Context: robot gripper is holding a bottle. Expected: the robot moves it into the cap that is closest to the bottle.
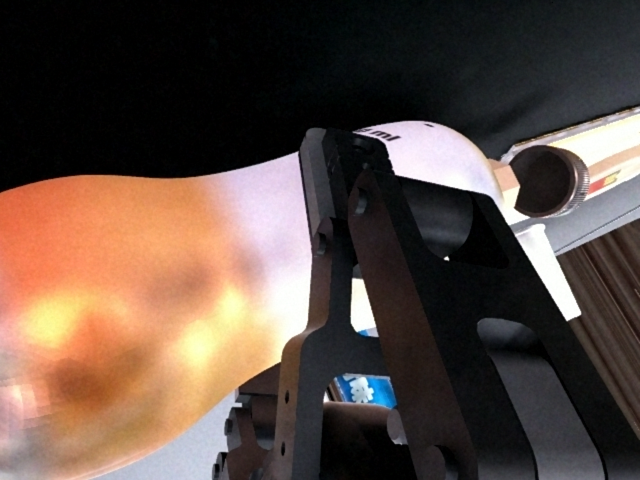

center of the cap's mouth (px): [537, 181]
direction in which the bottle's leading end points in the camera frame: [0.75, -0.23, 0.62]
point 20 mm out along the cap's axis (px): [517, 180]
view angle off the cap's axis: 22 degrees
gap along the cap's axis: 6.4 mm
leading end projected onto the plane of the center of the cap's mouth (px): [499, 187]
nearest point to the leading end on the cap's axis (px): [531, 181]

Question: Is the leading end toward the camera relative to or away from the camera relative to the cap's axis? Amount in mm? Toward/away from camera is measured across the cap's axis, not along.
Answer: away, 16.5 mm

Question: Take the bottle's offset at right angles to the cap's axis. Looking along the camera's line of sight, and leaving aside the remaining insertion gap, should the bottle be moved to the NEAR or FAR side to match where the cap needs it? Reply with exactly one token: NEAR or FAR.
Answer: NEAR

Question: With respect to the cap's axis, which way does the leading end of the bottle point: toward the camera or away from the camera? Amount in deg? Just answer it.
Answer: toward, 4 degrees

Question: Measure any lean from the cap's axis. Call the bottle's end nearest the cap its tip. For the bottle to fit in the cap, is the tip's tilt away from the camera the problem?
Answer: No

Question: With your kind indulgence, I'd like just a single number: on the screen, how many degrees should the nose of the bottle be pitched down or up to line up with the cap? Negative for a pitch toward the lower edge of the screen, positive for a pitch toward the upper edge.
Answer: -12°
